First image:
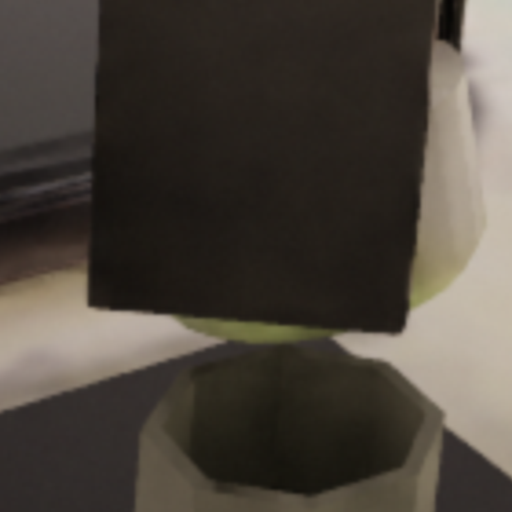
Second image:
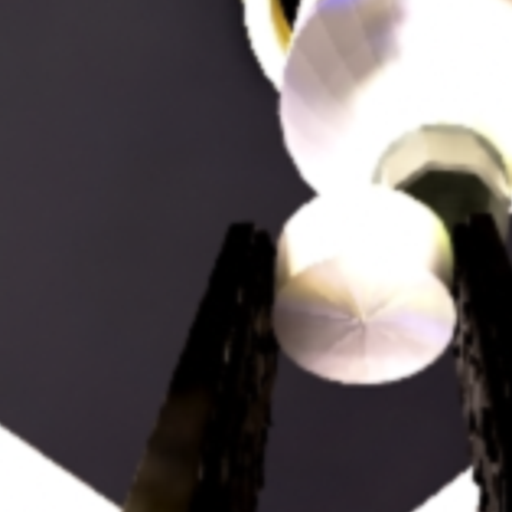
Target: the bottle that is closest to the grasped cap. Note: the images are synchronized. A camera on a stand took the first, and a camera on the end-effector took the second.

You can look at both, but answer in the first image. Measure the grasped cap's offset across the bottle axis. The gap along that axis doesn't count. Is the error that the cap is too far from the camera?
Yes
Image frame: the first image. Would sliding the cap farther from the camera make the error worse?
Yes
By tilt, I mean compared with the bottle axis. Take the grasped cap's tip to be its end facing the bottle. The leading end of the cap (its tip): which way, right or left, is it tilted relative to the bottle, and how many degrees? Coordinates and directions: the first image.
Right, 11.6°
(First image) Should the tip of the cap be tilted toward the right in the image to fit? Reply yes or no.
no
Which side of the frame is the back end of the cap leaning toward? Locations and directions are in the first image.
Left
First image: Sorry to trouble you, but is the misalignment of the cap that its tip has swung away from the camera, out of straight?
No
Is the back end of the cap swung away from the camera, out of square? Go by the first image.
Yes
